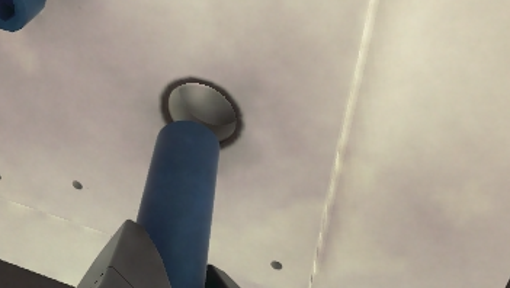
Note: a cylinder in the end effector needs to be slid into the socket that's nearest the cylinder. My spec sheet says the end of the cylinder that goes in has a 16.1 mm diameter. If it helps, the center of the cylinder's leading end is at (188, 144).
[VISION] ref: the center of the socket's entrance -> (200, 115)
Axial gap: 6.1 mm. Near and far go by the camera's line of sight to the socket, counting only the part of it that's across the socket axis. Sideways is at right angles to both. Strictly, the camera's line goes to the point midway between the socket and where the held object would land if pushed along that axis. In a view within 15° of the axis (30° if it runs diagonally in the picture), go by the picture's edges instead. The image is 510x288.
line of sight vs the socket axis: 42 deg
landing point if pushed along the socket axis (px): (197, 128)

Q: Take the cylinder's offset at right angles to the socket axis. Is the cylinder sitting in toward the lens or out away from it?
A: out

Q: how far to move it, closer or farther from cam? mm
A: closer, 4.5 mm
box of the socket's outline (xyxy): [166, 83, 235, 144]
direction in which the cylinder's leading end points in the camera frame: [0.08, -0.56, 0.83]
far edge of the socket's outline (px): (186, 137)
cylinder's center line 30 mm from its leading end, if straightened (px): (132, 238)

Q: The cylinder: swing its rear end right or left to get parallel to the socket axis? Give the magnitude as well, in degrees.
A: left, 14 deg
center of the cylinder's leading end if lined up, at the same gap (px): (191, 130)
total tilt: 15 deg
